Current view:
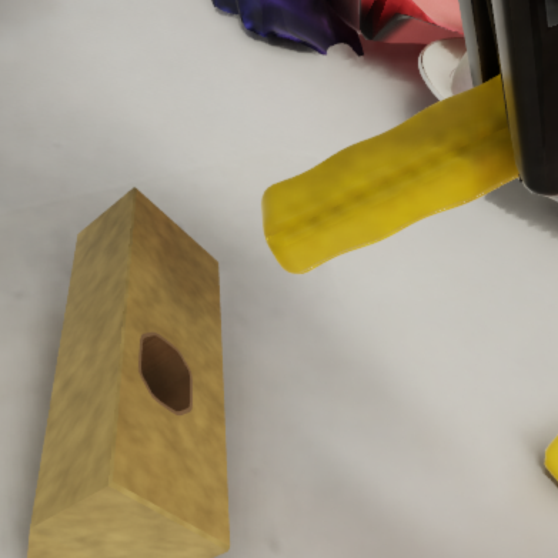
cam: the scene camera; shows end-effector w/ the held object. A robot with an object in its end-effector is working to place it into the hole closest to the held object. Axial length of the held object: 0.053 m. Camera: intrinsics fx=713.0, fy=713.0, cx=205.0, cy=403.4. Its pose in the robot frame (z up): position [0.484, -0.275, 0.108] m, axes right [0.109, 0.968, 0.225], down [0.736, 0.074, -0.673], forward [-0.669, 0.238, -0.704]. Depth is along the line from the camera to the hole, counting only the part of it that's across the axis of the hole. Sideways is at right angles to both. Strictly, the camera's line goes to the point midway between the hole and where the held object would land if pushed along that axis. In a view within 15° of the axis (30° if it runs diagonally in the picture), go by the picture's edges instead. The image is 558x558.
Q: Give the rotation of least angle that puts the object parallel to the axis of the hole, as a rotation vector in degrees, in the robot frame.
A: [11, -1, -1]

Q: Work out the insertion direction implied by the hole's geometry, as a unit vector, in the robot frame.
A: [-0.10, -0.57, -0.81]

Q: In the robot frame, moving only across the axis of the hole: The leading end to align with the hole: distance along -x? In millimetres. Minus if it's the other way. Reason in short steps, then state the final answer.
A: Move down in the image ≈ 8.3 mm, along [0.60, 0.61, -0.51]
Move farther from the camera ≈ 5.4 mm, along [-0.79, 0.54, -0.28]
x: 8.3 × 0.6 + 5.4 × -0.79 = 0.7 mm
So: -0.7

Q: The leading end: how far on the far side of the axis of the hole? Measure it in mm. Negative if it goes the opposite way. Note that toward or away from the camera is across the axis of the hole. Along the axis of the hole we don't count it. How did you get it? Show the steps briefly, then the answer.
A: Leading end at (271, 237), hole at (166, 372)
Gap along the axis ≈ 29.8 mm
Pushed straight in, it lands at (123, 339)
Its miss has a component of 17.7 px closer to the camera
Scale that way ≈ 3.27 px/mm
Offset = 17.7 / 3.27 = 5.4 mm
So: -5.4

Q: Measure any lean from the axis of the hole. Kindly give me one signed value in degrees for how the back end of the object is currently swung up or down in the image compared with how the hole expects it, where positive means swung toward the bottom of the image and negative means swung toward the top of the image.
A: +9°

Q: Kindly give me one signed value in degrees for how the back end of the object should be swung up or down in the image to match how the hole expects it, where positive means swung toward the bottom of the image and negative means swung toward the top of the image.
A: -9°

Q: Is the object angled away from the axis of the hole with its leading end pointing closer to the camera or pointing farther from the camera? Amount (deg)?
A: 6° closer

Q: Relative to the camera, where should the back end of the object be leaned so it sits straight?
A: Toward the camera

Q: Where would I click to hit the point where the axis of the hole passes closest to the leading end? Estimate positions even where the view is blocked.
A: (313, 280)

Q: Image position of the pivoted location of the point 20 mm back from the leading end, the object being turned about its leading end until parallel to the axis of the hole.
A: (399, 149)
